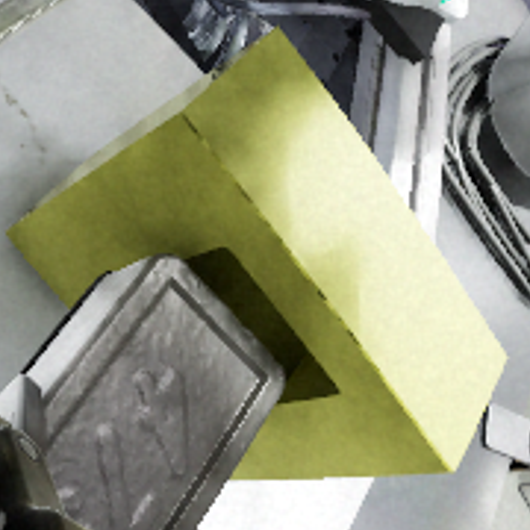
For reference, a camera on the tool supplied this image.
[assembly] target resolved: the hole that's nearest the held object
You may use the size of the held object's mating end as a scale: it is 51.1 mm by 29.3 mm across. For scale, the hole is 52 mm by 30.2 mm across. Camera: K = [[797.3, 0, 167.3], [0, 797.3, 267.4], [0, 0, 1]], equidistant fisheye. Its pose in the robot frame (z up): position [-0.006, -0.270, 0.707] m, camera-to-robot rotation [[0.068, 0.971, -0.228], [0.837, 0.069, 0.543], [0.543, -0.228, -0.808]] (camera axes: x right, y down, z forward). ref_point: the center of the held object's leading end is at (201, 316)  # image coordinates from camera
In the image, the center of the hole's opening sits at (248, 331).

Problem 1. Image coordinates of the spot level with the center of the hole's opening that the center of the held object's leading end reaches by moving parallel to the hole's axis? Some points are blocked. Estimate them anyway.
(208, 306)
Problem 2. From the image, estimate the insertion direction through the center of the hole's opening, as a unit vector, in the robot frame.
[-0.69, 0.73, 0.00]
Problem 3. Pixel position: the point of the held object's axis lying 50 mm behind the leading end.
(95, 467)
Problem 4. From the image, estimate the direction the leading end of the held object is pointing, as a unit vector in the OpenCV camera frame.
[0.52, -0.69, 0.51]
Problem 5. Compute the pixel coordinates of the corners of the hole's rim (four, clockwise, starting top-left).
(156, 269), (223, 241), (343, 394), (268, 405)
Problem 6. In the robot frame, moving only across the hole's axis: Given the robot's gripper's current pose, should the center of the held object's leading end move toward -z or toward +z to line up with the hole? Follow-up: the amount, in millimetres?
+z, 6.9 mm
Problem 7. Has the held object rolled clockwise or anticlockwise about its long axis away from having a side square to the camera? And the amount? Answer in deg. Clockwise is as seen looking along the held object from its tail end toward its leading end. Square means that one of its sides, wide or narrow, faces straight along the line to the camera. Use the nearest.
clockwise, 22 degrees
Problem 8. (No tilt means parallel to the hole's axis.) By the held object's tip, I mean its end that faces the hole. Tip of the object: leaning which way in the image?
Left
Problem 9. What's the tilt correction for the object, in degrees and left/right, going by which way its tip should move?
4° right
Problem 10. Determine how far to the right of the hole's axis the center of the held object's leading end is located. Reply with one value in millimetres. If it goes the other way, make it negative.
-12.3
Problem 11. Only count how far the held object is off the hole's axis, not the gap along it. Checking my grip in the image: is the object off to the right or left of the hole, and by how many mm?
Left, 12.3 mm
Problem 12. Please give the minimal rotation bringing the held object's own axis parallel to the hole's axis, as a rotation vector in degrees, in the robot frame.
[-1, -1, -5]
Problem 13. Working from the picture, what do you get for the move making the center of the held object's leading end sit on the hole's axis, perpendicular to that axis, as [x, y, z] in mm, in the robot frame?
[7.7, 7.2, 6.9]
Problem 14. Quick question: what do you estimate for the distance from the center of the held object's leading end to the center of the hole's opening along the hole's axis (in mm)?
3.8 mm
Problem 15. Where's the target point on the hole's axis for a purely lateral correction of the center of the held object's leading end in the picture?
(241, 341)
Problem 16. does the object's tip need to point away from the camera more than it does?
yes
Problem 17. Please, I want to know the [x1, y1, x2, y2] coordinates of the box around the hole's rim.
[156, 241, 343, 405]
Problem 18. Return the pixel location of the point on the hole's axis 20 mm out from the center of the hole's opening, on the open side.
(207, 384)
